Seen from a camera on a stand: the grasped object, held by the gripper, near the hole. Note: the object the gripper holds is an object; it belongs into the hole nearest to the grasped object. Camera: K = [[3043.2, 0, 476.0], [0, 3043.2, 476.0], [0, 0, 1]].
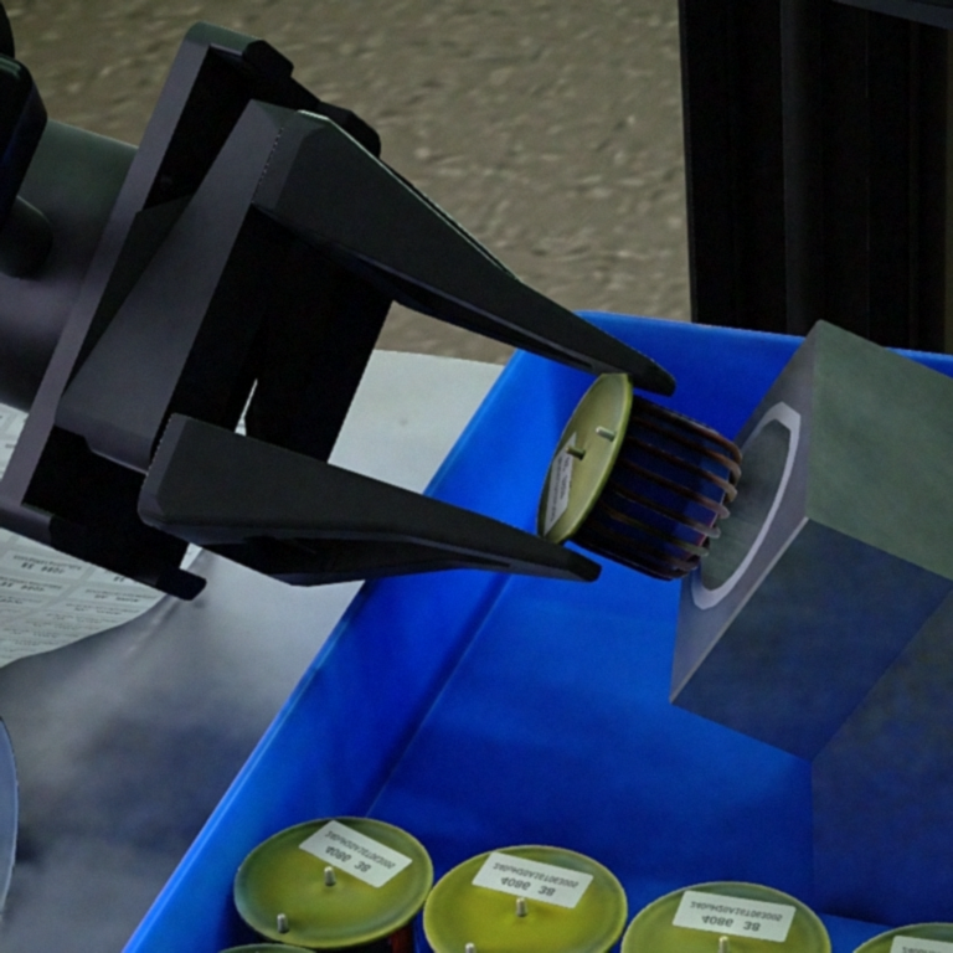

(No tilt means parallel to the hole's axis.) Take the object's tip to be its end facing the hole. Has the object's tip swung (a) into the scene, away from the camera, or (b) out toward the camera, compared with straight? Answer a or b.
a

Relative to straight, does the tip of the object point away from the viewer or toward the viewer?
away

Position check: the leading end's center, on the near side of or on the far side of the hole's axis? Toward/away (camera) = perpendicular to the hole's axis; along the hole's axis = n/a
far side
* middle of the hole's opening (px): (744, 501)
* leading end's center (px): (708, 510)
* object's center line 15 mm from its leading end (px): (636, 479)
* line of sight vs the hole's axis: 74°
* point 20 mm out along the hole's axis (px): (645, 459)
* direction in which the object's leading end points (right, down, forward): [0.89, 0.38, 0.25]
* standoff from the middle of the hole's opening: 2 mm
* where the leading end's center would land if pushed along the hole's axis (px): (718, 514)
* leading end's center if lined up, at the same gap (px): (734, 497)
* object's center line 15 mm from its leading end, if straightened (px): (635, 479)
